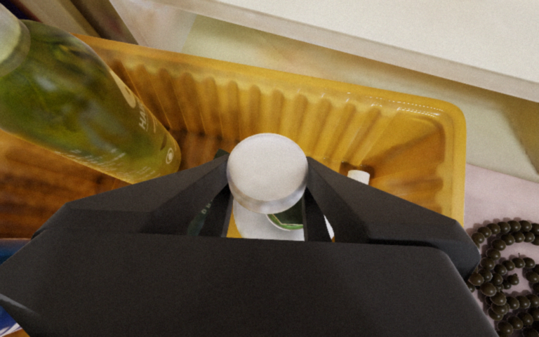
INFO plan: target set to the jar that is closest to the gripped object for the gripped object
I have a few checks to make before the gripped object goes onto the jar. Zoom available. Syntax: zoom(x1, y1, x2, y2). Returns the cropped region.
zoom(190, 100, 360, 270)
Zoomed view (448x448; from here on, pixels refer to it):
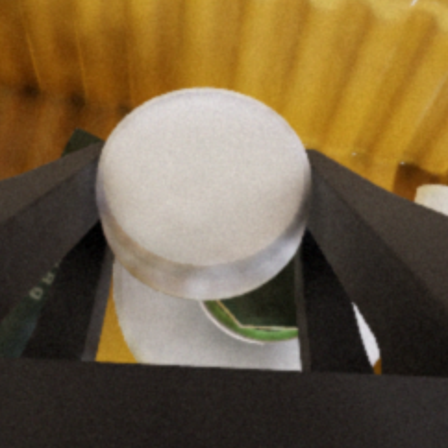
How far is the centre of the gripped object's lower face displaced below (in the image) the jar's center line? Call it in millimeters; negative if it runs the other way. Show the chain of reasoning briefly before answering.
Leading end at (203, 203), jar at (274, 255)
Gap along the axis ≈ 15.3 mm
Pushed straight on, it lands at (204, 223)
Its miss has a component of 31.2 px up in the image
Scale that way ≈ 5.64 px/mm
Offset = 31.2 / 5.64 = 5.5 mm
Answer: -5.5
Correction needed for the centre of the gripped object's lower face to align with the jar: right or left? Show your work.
Leading end at (203, 203), jar at (274, 255)
Gap along the axis ≈ 15.3 mm
Pushed straight on, it lands at (204, 223)
Its miss has a component of 69.4 px left
Scale that way ≈ 5.74 px/mm
Offset = 69.4 / 5.74 = 12.1 mm
Answer: Right
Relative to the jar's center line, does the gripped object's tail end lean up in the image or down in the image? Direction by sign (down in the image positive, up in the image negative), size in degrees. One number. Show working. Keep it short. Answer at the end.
Leading end at (203, 203)
10 mm back along its center line: (203, 169)
If it were straight, that would be at (203, 187)
The difference has a component of 18.3 px up in the image
At about 6.77 px/mm, that's 18.3 / 6.77 = 2.7 mm
Its tail end leans asin(2.7 / 10) = 16° that way, so its leading end points down in the image
Answer: -16
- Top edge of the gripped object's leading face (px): (204, 119)
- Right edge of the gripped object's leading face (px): (307, 203)
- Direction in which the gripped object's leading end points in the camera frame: [-0.01, 0.51, 0.86]
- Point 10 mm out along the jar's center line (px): (279, 244)
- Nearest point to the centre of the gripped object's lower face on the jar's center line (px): (283, 238)
